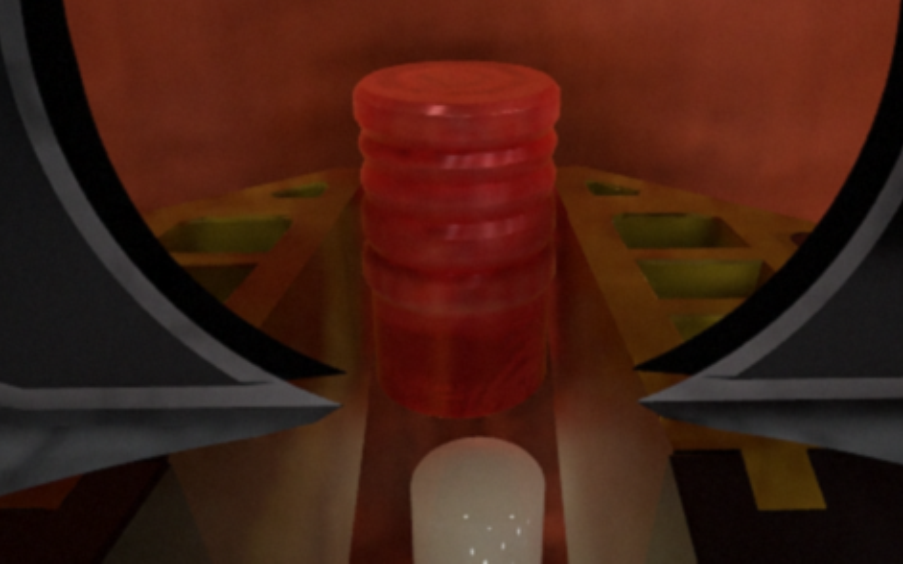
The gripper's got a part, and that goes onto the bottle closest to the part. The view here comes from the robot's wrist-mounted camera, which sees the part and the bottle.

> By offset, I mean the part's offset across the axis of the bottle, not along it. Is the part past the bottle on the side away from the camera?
No

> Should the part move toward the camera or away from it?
away

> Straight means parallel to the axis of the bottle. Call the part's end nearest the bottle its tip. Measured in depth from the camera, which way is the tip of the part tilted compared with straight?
Toward the camera

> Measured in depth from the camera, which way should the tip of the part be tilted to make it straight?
Away from the camera

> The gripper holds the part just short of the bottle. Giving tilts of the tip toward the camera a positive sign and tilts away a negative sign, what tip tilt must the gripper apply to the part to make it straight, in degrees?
-4°

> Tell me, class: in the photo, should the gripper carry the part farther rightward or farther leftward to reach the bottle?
It should carry it farther rightward.
